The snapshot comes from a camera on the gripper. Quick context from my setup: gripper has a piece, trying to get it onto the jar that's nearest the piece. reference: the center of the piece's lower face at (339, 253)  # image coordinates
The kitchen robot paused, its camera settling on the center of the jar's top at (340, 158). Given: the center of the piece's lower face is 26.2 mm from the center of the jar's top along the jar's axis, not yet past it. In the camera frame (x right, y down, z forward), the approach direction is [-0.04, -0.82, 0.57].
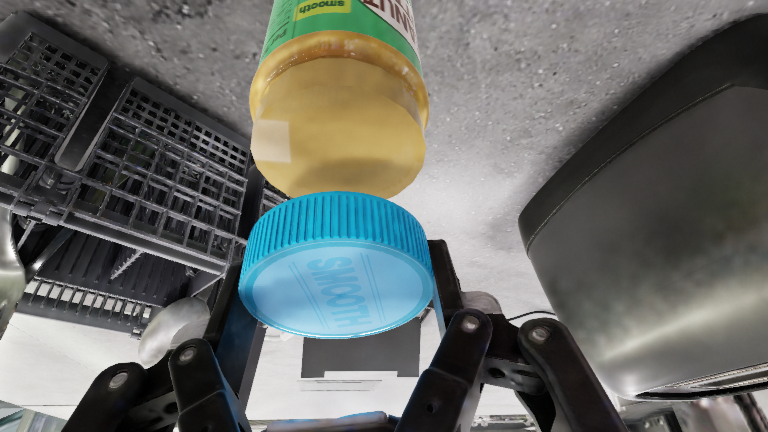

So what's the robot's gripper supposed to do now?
Swing the piece's back end 7° further from the camera, pivoting on its leading end. Shift the piece 28.0 mm nearer to the camera. Then guide it straight on.
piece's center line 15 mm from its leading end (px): (339, 285)
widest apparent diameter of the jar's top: 176 px
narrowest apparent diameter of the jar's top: 124 px
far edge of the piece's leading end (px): (338, 298)
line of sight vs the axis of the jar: 47°
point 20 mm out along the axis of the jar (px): (338, 199)
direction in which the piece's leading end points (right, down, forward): [-0.07, -0.75, 0.66]
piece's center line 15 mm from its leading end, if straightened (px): (338, 287)
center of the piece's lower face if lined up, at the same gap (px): (338, 213)
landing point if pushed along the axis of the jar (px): (341, 201)
